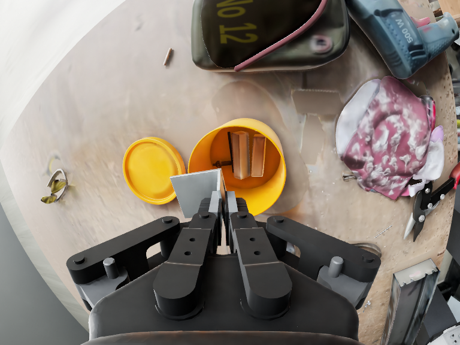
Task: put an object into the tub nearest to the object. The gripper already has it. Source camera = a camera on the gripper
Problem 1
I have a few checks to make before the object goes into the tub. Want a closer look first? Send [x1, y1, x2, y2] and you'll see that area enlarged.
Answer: [150, 60, 330, 240]
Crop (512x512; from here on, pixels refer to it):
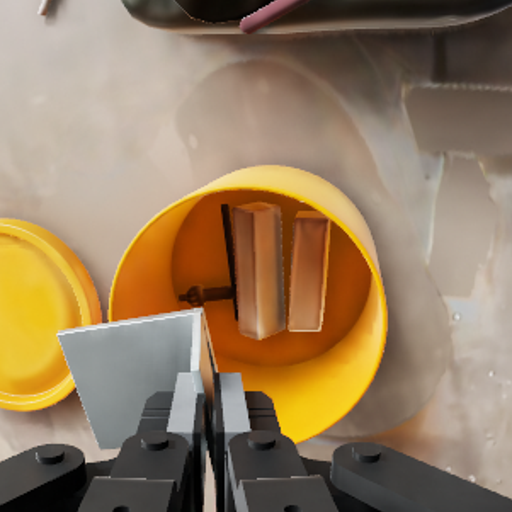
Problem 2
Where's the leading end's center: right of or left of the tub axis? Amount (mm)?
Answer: Left, 13.2 mm
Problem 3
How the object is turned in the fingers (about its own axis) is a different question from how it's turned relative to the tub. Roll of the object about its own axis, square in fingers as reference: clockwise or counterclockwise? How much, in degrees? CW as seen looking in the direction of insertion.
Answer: Counterclockwise, 12°
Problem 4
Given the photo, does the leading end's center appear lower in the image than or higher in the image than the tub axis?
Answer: Higher
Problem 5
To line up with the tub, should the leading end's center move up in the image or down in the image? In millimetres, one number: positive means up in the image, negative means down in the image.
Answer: -11.8
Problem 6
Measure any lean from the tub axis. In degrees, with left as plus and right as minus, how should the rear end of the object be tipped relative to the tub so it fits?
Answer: +12°
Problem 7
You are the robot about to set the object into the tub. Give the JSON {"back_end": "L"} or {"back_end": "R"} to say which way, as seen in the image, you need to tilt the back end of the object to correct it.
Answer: {"back_end": "L"}
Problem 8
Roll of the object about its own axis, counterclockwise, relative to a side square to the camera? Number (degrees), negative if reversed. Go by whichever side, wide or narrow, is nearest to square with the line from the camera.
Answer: 25
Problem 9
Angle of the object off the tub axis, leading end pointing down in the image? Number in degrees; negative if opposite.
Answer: -3
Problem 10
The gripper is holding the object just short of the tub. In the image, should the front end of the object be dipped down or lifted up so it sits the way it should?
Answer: down
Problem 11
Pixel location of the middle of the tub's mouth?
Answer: (244, 327)
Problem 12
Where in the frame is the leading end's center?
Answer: (147, 383)
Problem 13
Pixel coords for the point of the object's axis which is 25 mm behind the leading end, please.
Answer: (136, 431)
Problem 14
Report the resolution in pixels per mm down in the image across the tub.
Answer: 2.4
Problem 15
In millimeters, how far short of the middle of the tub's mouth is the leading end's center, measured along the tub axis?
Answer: 80.3 mm
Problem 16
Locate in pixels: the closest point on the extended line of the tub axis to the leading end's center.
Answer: (193, 424)
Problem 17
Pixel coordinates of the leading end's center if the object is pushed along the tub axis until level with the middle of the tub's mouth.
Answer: (211, 297)
